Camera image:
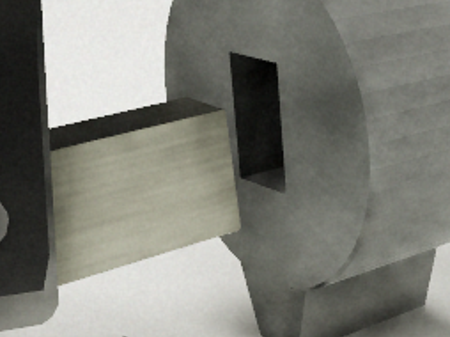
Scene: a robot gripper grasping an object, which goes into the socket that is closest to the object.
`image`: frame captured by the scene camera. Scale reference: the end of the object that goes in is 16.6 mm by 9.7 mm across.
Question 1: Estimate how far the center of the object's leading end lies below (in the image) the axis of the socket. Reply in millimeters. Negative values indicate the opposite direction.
3.9
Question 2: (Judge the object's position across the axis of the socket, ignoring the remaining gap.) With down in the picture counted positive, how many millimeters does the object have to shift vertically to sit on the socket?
-3.9 mm
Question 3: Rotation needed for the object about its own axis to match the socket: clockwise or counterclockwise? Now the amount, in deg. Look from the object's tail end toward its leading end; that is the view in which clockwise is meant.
0°
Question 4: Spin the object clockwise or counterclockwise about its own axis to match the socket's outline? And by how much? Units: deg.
0°
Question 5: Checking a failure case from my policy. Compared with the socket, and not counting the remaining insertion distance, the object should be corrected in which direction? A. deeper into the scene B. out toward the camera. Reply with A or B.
B
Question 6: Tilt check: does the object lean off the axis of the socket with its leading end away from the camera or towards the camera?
Towards
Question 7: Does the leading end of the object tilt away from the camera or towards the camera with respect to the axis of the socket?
Towards
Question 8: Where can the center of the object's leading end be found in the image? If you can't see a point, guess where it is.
(215, 163)
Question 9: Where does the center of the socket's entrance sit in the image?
(257, 123)
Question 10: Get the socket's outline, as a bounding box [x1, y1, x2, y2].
[229, 51, 286, 194]
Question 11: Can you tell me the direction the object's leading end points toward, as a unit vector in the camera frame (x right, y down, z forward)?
[0.77, -0.34, 0.54]
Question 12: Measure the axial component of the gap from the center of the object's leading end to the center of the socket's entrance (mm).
7.3
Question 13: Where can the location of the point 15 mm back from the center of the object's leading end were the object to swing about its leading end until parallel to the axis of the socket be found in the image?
(117, 187)
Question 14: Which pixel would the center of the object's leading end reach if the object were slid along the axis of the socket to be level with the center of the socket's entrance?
(259, 152)
